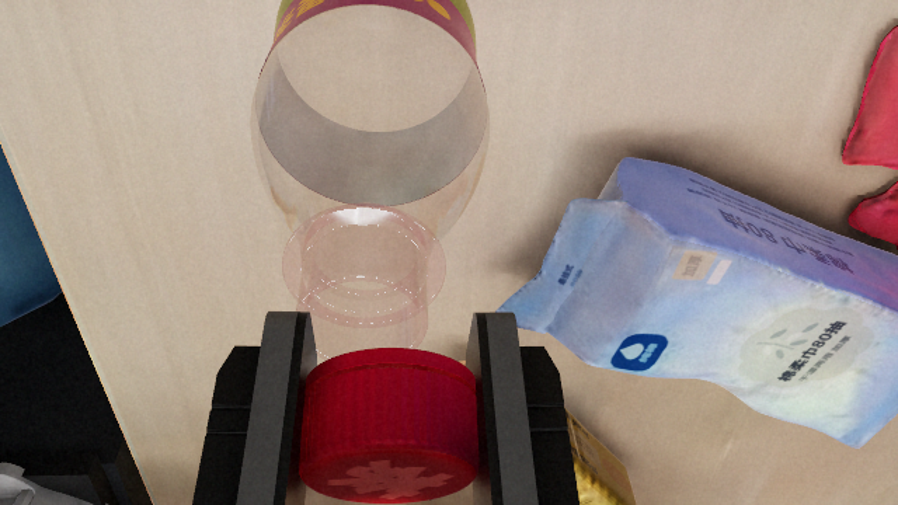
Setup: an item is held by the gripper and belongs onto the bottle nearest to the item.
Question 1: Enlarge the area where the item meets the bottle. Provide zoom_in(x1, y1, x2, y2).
zoom_in(200, 165, 540, 505)
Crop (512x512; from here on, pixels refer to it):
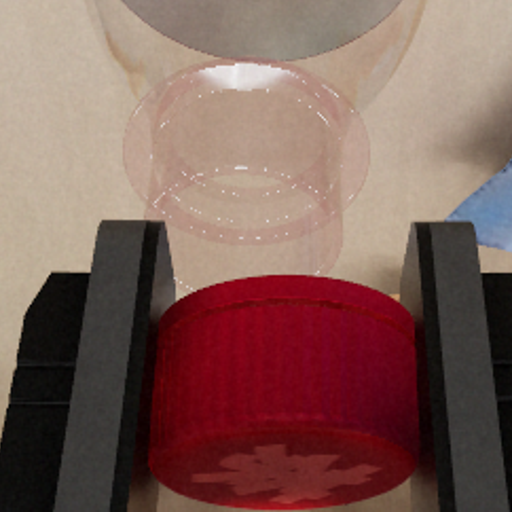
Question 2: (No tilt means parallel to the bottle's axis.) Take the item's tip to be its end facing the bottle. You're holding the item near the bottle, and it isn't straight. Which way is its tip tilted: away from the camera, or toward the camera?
toward
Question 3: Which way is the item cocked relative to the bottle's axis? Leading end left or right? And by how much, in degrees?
Right, 0.3 degrees
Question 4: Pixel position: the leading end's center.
(287, 333)
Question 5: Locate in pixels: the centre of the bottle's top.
(243, 240)
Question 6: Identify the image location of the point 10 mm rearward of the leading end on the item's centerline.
(286, 418)
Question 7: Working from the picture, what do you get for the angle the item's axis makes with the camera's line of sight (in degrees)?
65.5 degrees
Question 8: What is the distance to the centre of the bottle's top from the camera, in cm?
13.4 cm
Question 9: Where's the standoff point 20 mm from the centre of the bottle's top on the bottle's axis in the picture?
(237, 372)
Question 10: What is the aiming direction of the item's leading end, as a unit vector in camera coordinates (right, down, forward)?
[-0.03, -0.82, 0.57]
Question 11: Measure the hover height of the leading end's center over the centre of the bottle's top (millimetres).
14.3 mm
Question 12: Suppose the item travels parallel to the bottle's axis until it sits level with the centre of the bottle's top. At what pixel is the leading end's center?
(287, 242)
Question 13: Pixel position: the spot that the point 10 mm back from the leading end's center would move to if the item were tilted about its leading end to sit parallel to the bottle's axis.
(287, 406)
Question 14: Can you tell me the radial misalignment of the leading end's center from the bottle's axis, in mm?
5.5 mm
